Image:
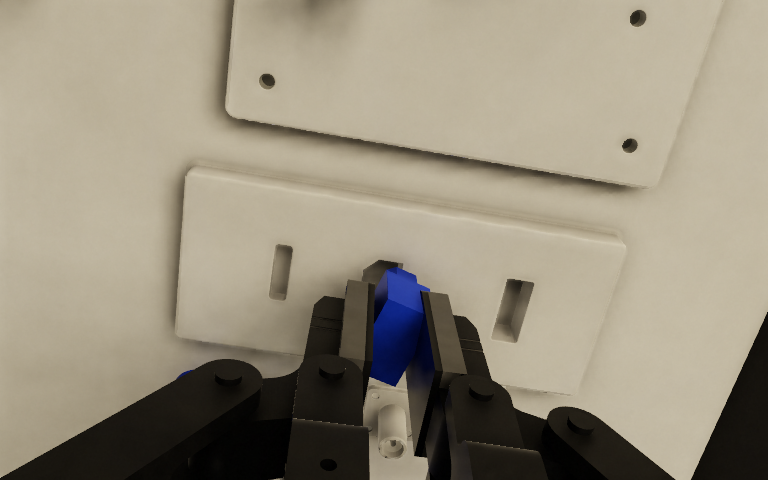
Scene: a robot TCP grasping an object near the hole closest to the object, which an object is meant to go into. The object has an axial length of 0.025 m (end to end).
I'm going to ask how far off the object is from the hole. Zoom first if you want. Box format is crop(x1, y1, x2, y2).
crop(300, 230, 460, 390)
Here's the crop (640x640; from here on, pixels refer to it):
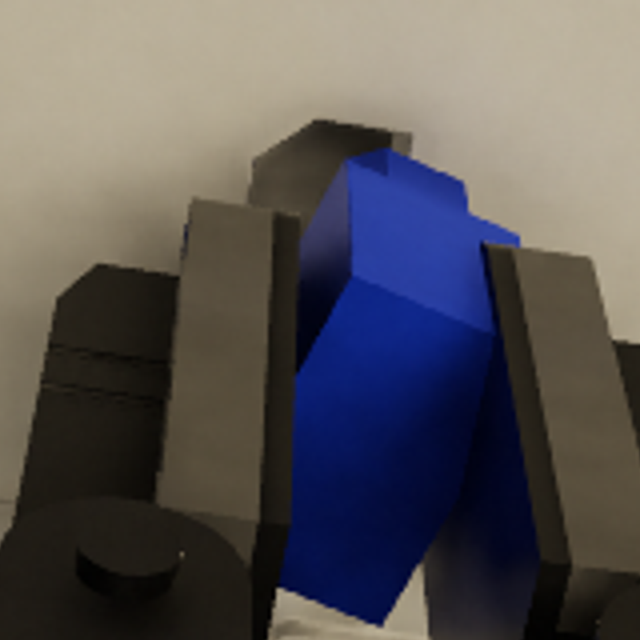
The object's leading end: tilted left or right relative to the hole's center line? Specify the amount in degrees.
1° left
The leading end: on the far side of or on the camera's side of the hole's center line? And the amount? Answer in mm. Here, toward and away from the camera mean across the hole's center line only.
0.5 mm to the far side
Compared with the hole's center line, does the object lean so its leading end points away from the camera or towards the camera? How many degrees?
1° away
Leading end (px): (357, 258)
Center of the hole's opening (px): (313, 245)
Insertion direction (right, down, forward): [-0.01, -0.40, 0.92]
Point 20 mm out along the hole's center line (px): (312, 398)
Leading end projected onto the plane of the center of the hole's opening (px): (356, 251)
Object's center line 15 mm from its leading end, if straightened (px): (360, 371)
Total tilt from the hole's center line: 1°
